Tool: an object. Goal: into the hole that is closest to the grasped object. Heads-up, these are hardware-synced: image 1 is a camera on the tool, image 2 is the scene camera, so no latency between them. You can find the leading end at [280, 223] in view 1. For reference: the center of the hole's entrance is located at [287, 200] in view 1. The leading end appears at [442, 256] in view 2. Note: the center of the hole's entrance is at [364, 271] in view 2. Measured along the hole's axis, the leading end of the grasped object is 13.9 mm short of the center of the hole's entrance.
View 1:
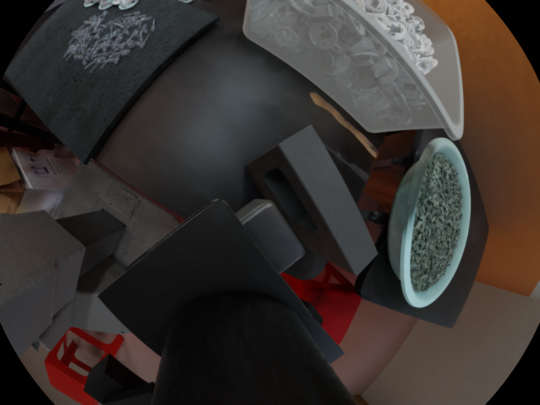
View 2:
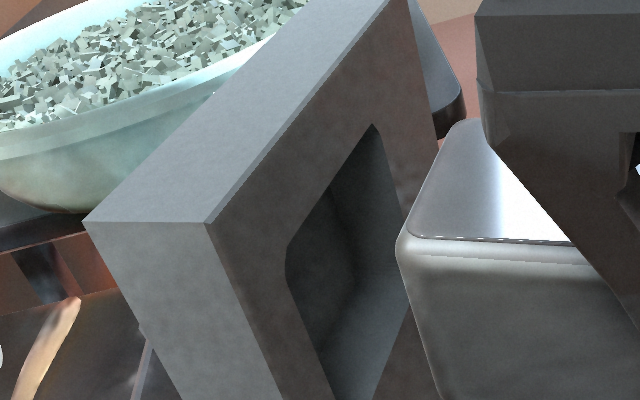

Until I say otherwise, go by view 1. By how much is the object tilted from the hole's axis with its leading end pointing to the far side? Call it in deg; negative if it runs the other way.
0.3
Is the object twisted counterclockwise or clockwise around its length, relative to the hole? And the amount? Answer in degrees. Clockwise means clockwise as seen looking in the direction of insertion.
0.6° counterclockwise
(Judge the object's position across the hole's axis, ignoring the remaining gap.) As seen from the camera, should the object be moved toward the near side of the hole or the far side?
near
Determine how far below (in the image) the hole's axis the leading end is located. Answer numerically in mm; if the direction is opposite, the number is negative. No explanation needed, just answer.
11.6
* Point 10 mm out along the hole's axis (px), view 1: [277, 207]
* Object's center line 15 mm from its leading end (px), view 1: [266, 234]
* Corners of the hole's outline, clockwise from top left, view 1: [259, 173], [279, 167], [321, 233], [292, 222]
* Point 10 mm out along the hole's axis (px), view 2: [405, 273]
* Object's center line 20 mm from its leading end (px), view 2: [527, 258]
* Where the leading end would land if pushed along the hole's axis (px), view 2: [389, 255]
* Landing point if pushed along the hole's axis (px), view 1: [293, 213]
